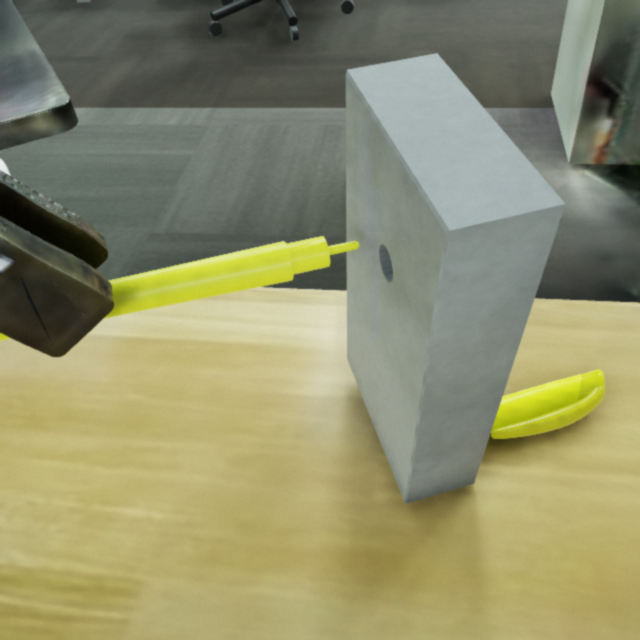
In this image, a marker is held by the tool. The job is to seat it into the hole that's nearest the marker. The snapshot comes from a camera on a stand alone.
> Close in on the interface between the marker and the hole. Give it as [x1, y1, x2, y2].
[230, 170, 420, 360]
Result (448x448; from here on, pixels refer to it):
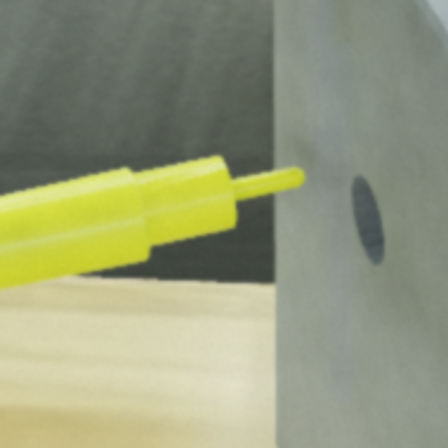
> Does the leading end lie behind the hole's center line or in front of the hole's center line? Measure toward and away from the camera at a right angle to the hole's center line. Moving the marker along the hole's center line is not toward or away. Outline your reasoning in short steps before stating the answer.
Leading end at (304, 175), hole at (367, 220)
Gap along the axis ≈ 4.7 mm
Pushed straight in, it lands at (342, 166)
Its miss has a component of 13.3 px away from the viewer
Scale that way ≈ 2.34 px/mm
Offset = 13.3 / 2.34 = 5.7 mm
=> Behind
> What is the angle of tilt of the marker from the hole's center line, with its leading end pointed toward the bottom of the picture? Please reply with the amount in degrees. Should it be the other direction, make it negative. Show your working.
Leading end at (304, 175)
30 mm back along its center line: (53, 228)
If it were straight, that would be at (53, 232)
The difference has a component of 3.4 px toward the top of the picture
At about 8.88 px/mm, that's 3.4 / 8.88 = 0.4 mm
Its back end leans asin(0.4 / 30) = 1° that way, so its leading end points toward the bottom of the picture
=> 1
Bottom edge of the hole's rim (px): (377, 266)
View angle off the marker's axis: 74°
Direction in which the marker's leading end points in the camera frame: [0.96, -0.22, 0.19]
